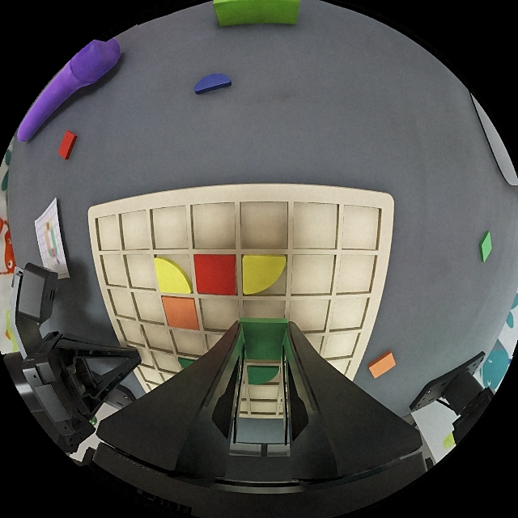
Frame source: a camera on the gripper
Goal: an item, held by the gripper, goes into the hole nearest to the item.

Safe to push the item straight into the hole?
No. Swing the item's tail end 4° to the far side, pivoting on its leading end. Move the item 2.4 mm to the far side. Then push it straight in.
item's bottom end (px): [263, 337]
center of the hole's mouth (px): [264, 318]
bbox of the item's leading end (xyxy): [239, 316, 288, 354]
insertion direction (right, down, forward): [0.05, -0.26, 0.96]
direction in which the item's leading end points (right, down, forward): [0.04, -0.20, 0.98]
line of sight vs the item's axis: 35°
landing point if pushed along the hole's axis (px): [264, 315]
